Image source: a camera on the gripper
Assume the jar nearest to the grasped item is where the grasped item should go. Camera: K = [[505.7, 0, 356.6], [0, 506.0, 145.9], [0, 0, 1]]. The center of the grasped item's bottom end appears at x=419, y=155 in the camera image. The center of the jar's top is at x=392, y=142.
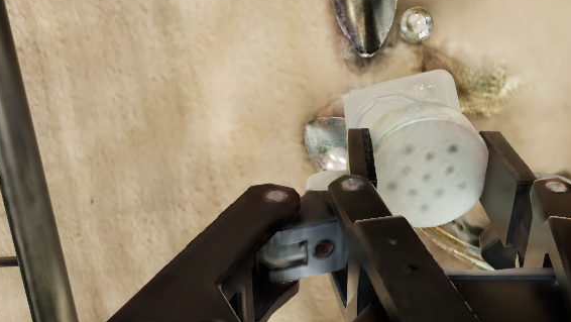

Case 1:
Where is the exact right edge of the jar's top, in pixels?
x=441, y=144
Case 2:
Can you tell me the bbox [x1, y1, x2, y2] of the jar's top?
[346, 95, 440, 188]
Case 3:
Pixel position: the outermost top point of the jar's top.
x=393, y=94
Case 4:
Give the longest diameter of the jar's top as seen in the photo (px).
96
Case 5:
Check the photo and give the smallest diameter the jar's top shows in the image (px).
92
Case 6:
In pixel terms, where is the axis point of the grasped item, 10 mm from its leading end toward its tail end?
x=424, y=167
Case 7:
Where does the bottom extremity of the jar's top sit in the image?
x=392, y=189
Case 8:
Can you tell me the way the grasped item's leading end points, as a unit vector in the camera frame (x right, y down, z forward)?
[-0.06, -0.40, 0.92]
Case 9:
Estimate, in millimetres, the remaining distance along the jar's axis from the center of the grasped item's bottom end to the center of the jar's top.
Hard to tell from nearly end-on: roughly 3 to 22 mm. A side view would help.
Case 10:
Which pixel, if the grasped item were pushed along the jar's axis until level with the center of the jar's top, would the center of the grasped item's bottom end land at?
x=421, y=149
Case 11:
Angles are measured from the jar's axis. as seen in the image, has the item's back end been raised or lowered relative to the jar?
it's been lowered.
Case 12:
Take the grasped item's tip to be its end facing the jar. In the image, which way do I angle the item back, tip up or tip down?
Tip down
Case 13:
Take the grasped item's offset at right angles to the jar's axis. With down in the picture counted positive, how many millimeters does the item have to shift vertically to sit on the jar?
-2.1 mm
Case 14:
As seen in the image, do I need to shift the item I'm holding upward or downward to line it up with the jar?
upward
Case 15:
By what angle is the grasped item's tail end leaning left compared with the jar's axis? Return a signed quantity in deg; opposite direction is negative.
-15.3
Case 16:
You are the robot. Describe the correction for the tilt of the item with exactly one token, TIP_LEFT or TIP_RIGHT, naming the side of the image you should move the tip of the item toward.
TIP_RIGHT
